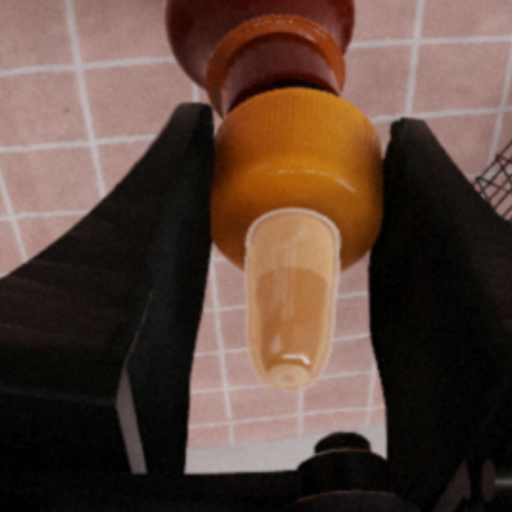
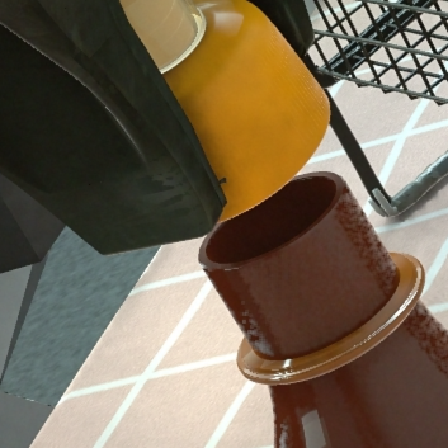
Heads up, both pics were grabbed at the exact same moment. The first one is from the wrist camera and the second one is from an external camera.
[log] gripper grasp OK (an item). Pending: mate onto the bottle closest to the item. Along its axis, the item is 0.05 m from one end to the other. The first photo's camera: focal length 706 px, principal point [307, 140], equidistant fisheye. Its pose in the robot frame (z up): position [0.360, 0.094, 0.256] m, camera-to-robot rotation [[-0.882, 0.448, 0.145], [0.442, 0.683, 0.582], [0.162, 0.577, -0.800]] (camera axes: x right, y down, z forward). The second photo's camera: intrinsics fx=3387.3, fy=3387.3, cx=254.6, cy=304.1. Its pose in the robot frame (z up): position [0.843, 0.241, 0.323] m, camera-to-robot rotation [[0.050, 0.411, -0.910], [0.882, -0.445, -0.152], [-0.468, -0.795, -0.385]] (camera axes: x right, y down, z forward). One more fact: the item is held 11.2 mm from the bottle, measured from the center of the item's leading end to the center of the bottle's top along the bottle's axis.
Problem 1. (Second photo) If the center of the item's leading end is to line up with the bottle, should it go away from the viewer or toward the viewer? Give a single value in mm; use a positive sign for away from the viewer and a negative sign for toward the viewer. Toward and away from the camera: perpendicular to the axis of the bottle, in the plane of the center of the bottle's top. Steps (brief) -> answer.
The second photo: leading end at [234, 156], bottle at [270, 219]
The first photo: leading end at [296, 156], bottle at [286, 124]
Let g be the gap along the axis, d the offset away from the second photo's camera, and s the offset to the right in the second photo
s ≈ 0.0 mm
In the second photo it looks 10.6 mm out along the axis: 0.93 g + 0.37 d = 10.6
In the first photo it looks 0.5 mm across the axis (right is positive): 0.91 d + 0.42 s = 0.5
Solving: g = 11.2 mm, d = 0.5 mm
=> -0.5

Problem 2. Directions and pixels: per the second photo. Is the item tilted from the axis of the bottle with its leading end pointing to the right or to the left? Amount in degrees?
right, 3°

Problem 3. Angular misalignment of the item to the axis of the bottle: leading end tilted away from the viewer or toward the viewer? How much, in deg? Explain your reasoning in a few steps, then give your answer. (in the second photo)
If it were straight, the item would be seen about 70° from end-on
It's seen about 61° from end-on
Its rear end leans 70 - 61 = 9° toward the viewer, so its leading end points away from the viewer
=> away, 9°
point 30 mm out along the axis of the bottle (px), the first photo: [310, 224]
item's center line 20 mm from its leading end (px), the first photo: [295, 233]
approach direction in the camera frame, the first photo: [-0.16, -0.58, 0.80]
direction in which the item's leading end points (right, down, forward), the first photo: [-0.01, -0.62, 0.78]
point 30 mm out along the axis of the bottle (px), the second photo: [173, 51]
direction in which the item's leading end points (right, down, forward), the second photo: [0.48, 0.71, 0.52]
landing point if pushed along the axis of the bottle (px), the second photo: [270, 218]
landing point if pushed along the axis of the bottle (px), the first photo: [288, 123]

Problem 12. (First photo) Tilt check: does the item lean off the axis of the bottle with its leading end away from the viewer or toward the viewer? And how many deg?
toward, 1°

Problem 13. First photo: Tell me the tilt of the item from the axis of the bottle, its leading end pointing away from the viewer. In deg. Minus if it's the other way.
-1
